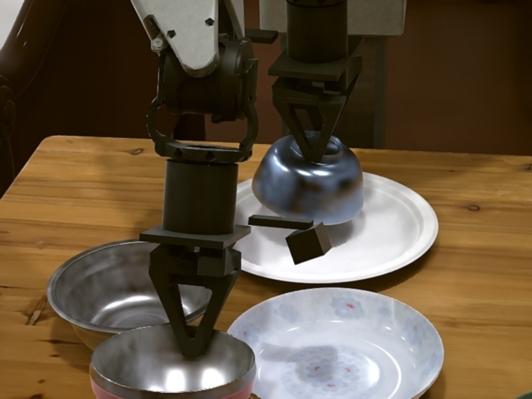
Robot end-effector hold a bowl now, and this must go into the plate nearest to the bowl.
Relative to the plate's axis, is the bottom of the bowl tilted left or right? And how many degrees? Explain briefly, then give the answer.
Bottom at x=307, y=194
30 mm back along its center line: x=313, y=168
If it were straight, that would be at x=307, y=167
The difference has a component of 5.8 px right
At about 1.01 px/mm, that's 5.8 / 1.01 = 5.7 mm
Its rear end leans asin(5.7 / 30) = 11° that way, so its bottom points left
Answer: Left, 11°

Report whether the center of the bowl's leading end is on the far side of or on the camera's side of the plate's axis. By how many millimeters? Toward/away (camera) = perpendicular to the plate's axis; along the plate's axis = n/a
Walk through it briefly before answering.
Bottom at x=307, y=194, plate at x=319, y=220
Gap along the axis ≈ 16.8 mm
Pushed straight in, it lands at x=307, y=208
Its miss has a component of 11.9 px away from the camera
Scale that way ≈ 0.48 px/mm
Offset = 11.9 / 0.48 = 24.8 mm
Answer: Far side, 24.8 mm

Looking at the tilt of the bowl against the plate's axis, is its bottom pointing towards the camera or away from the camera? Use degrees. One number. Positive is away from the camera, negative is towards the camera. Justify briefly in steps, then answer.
If it were straight, the bowl would be seen about 62° from end-on
It's seen about 59° from end-on
Its rear end leans 62 - 59 = 3° towards the camera, so its bottom points away from the camera
Answer: 3

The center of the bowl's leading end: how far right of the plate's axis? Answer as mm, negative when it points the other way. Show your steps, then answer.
Bottom at x=307, y=194, plate at x=319, y=220
Gap along the axis ≈ 16.8 mm
Pushed straight in, it lands at x=307, y=208
Its miss has a component of 11.7 px left
Scale that way ≈ 1.0 px/mm
Offset = 11.7 / 1.0 = 11.7 mm
Answer: -11.7

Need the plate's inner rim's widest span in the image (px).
209 px

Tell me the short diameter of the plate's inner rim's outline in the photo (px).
101 px

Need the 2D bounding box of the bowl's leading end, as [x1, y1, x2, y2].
[251, 164, 363, 226]

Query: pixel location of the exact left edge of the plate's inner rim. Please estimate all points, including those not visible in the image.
x=215, y=221

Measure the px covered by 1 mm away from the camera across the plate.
0.5

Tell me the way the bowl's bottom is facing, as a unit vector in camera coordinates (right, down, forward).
[-0.17, 0.84, 0.52]
